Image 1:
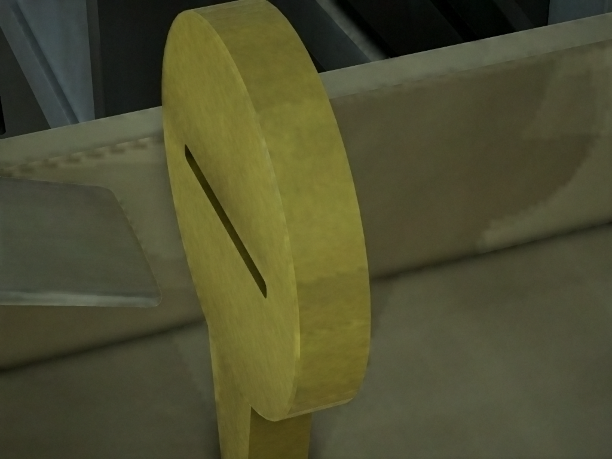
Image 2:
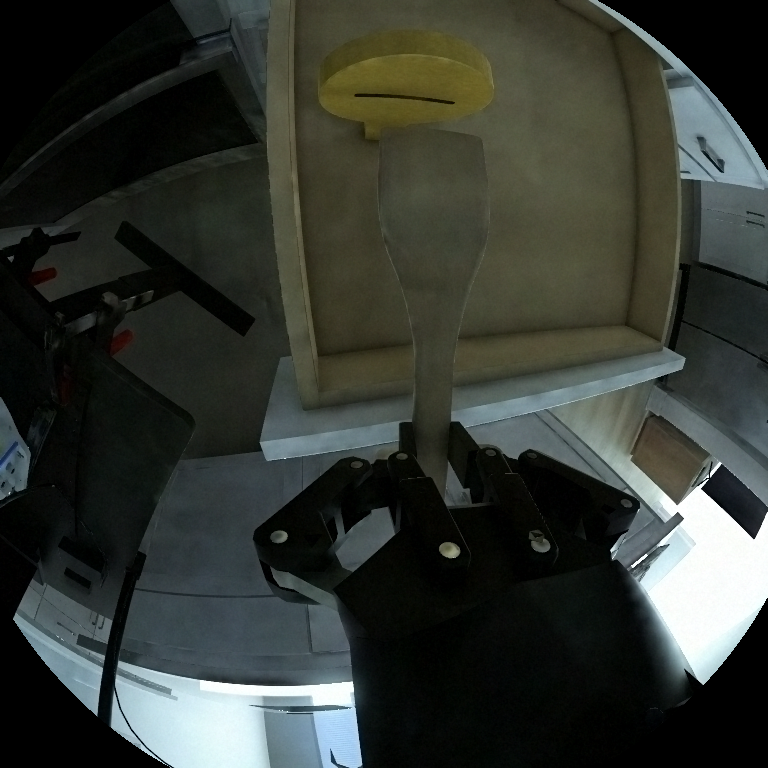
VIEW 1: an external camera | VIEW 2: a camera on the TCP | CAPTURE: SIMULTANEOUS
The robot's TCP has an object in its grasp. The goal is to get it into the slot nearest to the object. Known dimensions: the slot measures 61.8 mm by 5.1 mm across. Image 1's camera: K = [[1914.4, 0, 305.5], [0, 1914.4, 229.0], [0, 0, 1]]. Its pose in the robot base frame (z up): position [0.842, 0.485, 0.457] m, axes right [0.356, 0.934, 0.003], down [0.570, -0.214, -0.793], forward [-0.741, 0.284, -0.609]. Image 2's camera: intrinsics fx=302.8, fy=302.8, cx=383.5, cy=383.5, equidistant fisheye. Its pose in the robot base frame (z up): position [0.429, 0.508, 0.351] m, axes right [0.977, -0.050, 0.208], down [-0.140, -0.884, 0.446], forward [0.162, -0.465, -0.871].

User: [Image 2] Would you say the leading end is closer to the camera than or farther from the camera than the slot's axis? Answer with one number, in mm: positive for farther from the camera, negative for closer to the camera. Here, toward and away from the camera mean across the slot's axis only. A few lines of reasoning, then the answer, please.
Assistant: Image 2: leading end at [432, 129], slot at [406, 97]
Image 1: leading end at [139, 244], slot at [223, 217]
Let g be the gap along the axis, d the offset away from image 2's camera, and s the offset to the right in image 2
s ≈ 13.6 mm
In image 2 it looks 20.7 mm out along the axis: 0.9 g + 0.44 d - 0.02 s = 20.7
In image 1 it looks 1.7 mm across the axis (down is positive): 0.95 d + 0.32 s = 1.7
Solving: g = 24.7 mm, d = -2.8 mm
Answer: -2.8
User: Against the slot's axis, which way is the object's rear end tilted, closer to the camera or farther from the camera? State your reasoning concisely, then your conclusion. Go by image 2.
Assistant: If it were straight, the object would be seen about 70° from end-on
It's seen about 54° from end-on
Its rear end leans 70 - 54 = 16° closer to the camera, so its leading end points farther from the camera
Answer: Closer
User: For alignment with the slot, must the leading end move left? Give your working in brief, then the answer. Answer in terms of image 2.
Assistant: Leading end at [432, 129], slot at [406, 97]
Gap along the axis ≈ 24.8 mm
Pushed straight in, it lands at [429, 94]
Its miss has a component of 23.2 px right
Scale that way ≈ 1.71 px/mm
Offset = 23.2 / 1.71 = 13.6 mm
Answer: Yes
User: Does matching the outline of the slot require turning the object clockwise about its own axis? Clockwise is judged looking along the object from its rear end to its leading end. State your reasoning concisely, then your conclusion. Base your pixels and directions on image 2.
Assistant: Across its leading end, its midline runs from [384, 126] to [477, 135]
Matched to the slot, that would run from [385, 121] to [474, 139]
So it's rolled about 10° counterclockwise
Answer: Yes
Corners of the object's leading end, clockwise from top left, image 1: [116, 189], [166, 292], [164, 304], [115, 200]
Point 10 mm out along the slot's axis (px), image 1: [184, 226]
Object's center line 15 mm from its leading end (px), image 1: [77, 241]
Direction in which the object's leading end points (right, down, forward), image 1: [0.94, 0.05, 0.34]
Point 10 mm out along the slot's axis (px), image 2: [407, 110]
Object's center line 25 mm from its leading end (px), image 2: [434, 163]
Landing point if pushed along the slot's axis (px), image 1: [239, 221]
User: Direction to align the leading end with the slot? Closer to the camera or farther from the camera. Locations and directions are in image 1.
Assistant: Farther
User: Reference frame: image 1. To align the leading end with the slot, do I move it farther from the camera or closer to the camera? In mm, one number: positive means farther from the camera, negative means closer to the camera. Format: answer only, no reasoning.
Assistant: 13.8
